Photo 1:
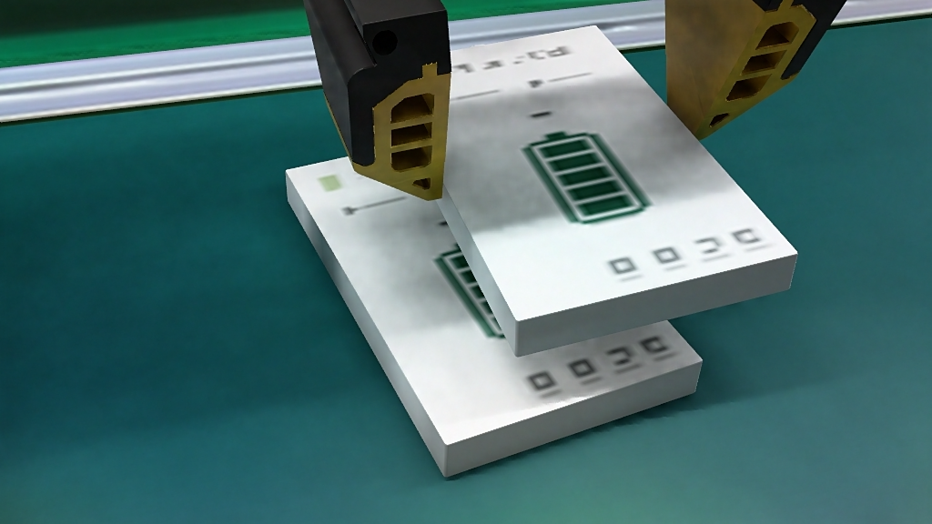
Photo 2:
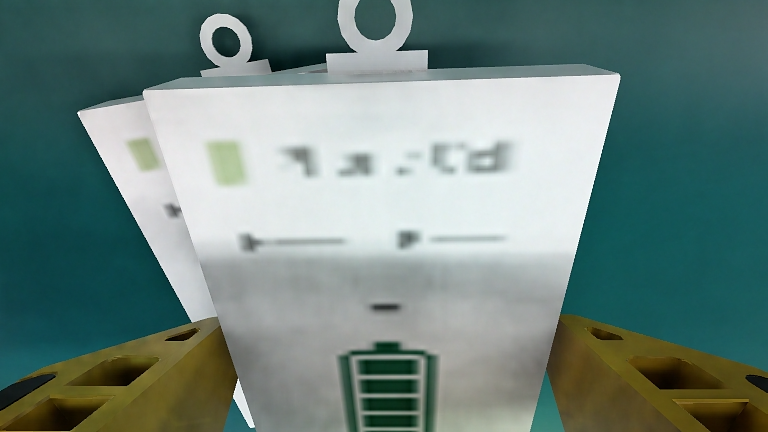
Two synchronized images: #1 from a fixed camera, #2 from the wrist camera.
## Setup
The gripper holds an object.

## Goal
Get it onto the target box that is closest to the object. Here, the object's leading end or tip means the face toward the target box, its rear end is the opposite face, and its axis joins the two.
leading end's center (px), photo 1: [561, 181]
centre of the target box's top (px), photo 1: [473, 255]
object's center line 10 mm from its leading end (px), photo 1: [562, 154]
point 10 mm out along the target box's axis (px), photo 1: [475, 229]
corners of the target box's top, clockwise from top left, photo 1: [283, 169], [493, 123], [706, 360], [445, 446]
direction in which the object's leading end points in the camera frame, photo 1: [0.02, 0.76, 0.65]
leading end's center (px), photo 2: [388, 324]
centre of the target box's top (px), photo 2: [299, 293]
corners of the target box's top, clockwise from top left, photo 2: [72, 110], [386, 55], [436, 404], [249, 429]
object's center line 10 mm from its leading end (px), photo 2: [388, 353]
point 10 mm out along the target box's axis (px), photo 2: [293, 315]
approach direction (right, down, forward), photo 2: [-0.03, -0.48, 0.88]
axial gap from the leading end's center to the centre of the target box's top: 19.6 mm
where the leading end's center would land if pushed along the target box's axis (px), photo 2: [385, 279]
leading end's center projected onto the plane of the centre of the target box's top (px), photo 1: [555, 232]
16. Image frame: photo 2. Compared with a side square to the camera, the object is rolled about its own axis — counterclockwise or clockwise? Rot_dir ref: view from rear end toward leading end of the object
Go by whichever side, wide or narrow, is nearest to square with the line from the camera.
counterclockwise
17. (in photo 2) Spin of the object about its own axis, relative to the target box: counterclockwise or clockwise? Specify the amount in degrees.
clockwise, 7°
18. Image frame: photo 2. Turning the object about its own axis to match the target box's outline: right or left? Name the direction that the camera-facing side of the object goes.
left
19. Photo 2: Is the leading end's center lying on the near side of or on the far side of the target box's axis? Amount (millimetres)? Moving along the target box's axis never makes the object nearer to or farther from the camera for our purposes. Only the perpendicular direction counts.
near side, 8.5 mm
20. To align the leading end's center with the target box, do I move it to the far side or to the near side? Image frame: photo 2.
far side
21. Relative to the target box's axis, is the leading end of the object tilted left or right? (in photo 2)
right
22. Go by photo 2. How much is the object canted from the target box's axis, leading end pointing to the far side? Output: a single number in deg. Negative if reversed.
-1
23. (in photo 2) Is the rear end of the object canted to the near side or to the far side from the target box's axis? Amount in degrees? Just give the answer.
far side, 1°
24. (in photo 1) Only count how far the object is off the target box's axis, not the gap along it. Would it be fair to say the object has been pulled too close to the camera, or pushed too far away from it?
pushed
